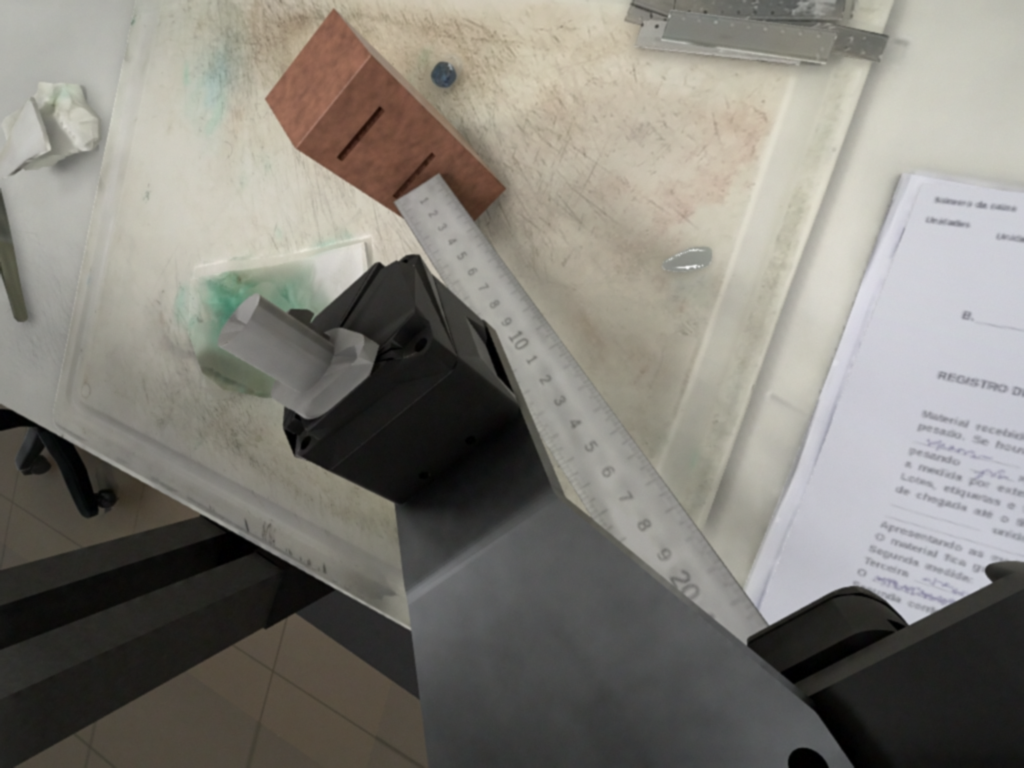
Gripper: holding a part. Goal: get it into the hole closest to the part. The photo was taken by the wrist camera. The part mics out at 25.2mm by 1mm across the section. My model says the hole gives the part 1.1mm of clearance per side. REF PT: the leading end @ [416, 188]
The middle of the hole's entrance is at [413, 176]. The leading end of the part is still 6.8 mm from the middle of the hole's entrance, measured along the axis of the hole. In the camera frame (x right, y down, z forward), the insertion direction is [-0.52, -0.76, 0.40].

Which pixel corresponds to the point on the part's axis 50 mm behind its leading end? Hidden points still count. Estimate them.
[462, 256]
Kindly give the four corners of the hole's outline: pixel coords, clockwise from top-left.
[431, 152], [435, 155], [396, 199], [392, 196]
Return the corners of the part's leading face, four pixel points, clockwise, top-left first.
[393, 201], [438, 173], [439, 174], [394, 203]
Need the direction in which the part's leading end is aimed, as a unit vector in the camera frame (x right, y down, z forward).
[-0.47, -0.75, 0.47]
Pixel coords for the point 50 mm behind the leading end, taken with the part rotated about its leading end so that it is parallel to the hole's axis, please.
[468, 259]
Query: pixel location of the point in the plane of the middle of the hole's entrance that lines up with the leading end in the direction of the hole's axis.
[410, 179]
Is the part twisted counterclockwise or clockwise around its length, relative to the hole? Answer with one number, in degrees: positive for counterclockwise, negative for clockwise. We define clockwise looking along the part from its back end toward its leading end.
-18
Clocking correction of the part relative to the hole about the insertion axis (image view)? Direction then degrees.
CCW 18 deg
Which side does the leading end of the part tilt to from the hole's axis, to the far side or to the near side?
Far side
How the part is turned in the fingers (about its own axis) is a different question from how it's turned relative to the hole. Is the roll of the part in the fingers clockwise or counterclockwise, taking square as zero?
Clockwise
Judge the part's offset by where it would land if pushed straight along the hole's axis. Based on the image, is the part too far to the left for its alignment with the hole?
Yes
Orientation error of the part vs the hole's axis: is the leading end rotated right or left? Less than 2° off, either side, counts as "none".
none
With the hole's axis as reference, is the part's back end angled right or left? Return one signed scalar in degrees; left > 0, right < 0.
1
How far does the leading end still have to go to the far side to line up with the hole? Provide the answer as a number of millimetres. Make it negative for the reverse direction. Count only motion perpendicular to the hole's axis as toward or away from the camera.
-0.2
